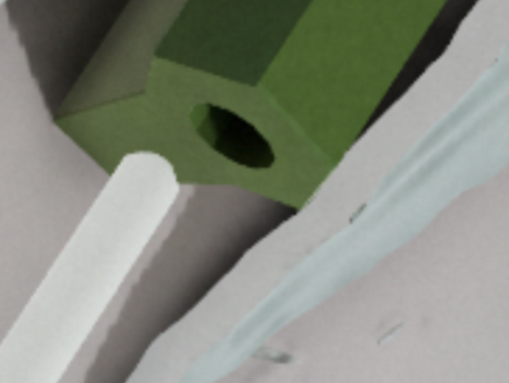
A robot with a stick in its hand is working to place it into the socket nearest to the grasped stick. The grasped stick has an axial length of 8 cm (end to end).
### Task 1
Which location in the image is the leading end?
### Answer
[157, 165]
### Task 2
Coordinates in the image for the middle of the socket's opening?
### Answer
[231, 137]
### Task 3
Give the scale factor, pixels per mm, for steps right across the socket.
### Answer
9.3
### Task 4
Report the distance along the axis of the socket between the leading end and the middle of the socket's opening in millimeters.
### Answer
7.1 mm
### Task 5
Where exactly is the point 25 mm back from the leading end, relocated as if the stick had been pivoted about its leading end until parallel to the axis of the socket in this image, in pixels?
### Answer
[29, 360]
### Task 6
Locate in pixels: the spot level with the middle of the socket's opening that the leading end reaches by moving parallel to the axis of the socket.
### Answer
[194, 110]
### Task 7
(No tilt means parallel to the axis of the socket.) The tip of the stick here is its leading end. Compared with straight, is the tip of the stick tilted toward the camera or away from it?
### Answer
The tip is tilted 10° away from the camera.
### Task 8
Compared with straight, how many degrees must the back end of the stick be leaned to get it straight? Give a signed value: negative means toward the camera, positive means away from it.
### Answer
+10°
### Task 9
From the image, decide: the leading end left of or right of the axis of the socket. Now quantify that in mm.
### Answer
Left, 4.9 mm
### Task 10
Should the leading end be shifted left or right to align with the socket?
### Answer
Right
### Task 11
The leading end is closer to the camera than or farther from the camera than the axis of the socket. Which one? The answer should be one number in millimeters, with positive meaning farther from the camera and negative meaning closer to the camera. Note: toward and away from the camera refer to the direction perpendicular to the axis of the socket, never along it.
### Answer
-0.2
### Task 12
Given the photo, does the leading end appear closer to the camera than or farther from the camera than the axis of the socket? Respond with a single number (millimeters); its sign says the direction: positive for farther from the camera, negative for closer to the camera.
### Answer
-0.2
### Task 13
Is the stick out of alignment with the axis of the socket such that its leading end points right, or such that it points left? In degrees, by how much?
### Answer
0°
